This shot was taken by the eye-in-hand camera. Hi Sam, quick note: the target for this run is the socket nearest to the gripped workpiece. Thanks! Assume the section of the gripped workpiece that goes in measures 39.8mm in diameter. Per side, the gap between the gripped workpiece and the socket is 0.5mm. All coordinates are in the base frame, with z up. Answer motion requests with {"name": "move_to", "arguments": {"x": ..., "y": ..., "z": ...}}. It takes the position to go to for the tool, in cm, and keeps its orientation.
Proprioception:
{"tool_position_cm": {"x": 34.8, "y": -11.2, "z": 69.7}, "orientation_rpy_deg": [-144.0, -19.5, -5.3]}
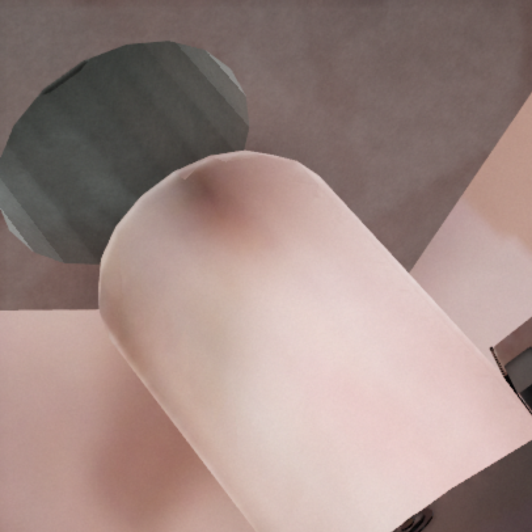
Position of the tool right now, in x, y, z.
{"x": 34.8, "y": -11.2, "z": 69.7}
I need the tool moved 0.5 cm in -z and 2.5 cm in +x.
{"name": "move_to", "arguments": {"x": 37.3, "y": -11.2, "z": 69.2}}
